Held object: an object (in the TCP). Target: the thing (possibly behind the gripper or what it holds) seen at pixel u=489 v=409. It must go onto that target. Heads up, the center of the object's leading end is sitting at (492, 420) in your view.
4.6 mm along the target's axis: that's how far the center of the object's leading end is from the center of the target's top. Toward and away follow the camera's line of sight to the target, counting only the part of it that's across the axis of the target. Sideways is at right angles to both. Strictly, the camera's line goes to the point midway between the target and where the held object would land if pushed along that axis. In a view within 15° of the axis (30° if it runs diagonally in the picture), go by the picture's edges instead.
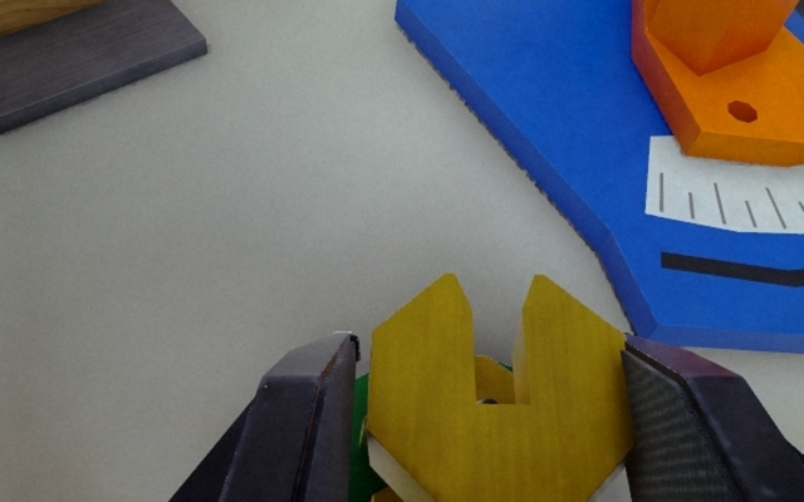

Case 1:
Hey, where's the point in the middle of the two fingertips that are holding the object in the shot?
(493, 335)
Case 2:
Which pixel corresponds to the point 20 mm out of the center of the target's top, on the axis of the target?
(520, 351)
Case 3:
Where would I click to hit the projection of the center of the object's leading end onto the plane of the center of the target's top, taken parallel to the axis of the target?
(486, 431)
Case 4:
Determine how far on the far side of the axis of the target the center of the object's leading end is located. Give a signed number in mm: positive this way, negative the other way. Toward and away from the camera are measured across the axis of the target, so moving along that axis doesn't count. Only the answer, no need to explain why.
-3.6
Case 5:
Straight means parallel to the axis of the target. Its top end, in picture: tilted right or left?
left
